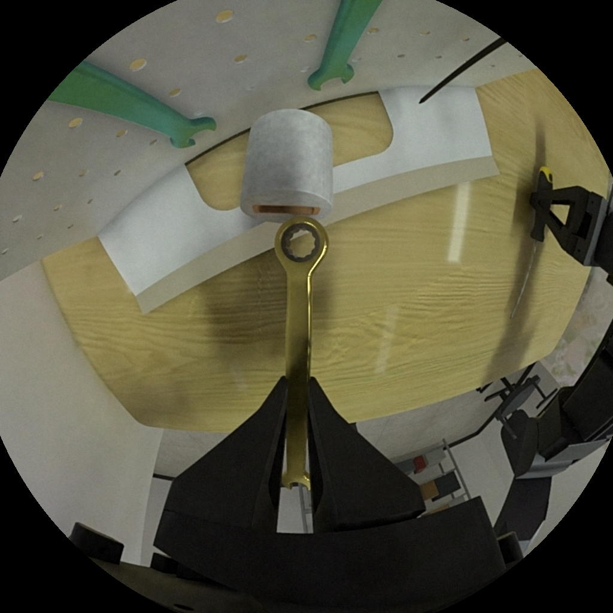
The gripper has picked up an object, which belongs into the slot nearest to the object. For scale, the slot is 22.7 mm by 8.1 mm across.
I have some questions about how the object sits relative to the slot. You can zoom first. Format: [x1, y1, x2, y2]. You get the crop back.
[170, 140, 420, 390]
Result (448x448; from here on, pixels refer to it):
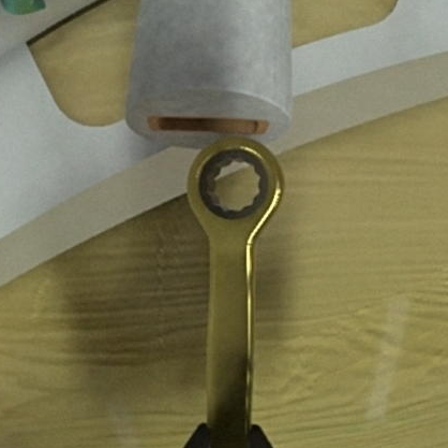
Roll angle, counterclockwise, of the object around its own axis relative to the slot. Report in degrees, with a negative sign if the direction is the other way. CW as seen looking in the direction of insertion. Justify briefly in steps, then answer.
Across its leading end, its midline runs from (214, 138) to (262, 137)
Matched to the slot, that would run from (213, 136) to (262, 139)
So it's rolled about 17° counterclockwise
Answer: 17
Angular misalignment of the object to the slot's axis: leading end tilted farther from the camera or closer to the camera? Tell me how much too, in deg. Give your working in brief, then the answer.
If it were straight, the object would be seen about 70° from end-on
It's seen about 79° from end-on
Its back end leans 79 - 70 = 9° farther from the camera, so its leading end points closer to the camera
Answer: Closer, 9°
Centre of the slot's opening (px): (207, 124)
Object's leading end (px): (237, 137)
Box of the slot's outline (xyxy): [156, 117, 260, 133]
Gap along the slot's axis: 3.0 mm
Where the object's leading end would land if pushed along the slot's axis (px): (238, 125)
